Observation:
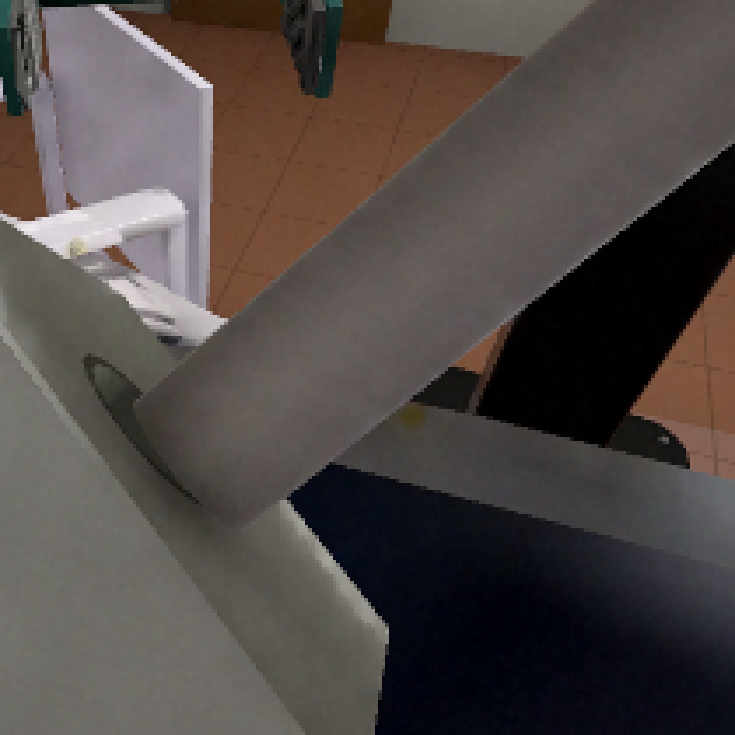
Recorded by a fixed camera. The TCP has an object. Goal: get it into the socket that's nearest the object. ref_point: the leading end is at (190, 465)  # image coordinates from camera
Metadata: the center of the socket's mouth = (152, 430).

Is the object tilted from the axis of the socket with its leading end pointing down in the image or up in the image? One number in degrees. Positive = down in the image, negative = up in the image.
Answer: 0
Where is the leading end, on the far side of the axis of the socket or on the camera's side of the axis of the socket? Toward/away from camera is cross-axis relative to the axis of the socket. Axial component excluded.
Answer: Camera's side
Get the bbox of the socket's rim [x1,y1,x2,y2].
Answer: [93, 364, 207, 497]
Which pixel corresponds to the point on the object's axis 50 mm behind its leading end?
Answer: (657, 74)
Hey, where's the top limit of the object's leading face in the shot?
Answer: (135, 401)
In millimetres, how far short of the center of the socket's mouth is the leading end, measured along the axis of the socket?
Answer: 1 mm
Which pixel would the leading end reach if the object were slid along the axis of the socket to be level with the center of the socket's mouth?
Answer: (178, 474)
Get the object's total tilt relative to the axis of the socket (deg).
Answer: 1°
